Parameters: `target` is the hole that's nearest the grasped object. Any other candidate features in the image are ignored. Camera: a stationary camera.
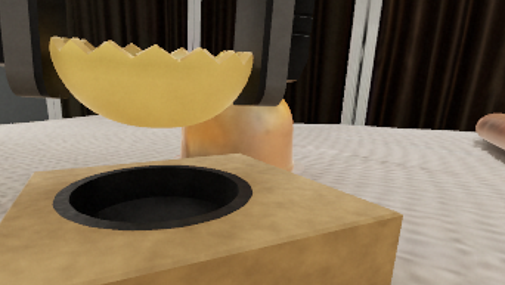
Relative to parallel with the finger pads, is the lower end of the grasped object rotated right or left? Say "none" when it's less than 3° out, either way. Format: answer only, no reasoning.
none
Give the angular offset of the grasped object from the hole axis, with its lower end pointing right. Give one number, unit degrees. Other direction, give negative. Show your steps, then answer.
Lower end at (155, 120)
10 mm back along its center line: (156, 81)
If it were straight, that would be at (154, 81)
The difference has a component of 2.2 px right
At about 3.92 px/mm, that's 2.2 / 3.92 = 0.6 mm
Its back end leans asin(0.6 / 10) = 3° that way, so its lower end points left
=> -3
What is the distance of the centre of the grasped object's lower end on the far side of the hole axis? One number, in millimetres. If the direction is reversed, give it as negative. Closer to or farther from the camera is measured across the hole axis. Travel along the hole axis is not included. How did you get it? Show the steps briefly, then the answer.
Lower end at (155, 120), hole at (157, 187)
Gap along the axis ≈ 18.8 mm
Pushed straight in, it lands at (158, 186)
Its miss has a component of 0.7 px away from the camera
Scale that way ≈ 1.09 px/mm
Offset = 0.7 / 1.09 = 0.6 mm
=> +0.6
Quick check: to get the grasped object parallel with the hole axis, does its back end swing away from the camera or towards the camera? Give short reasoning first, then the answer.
If it were straight, the grasped object would be seen about 85° from end-on
It's seen about 76° from end-on
Its back end leans 85 - 76 = 9° towards the camera, so its lower end points away from the camera
=> Away
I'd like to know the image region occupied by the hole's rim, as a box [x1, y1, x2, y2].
[69, 167, 239, 222]
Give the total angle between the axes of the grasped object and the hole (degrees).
9
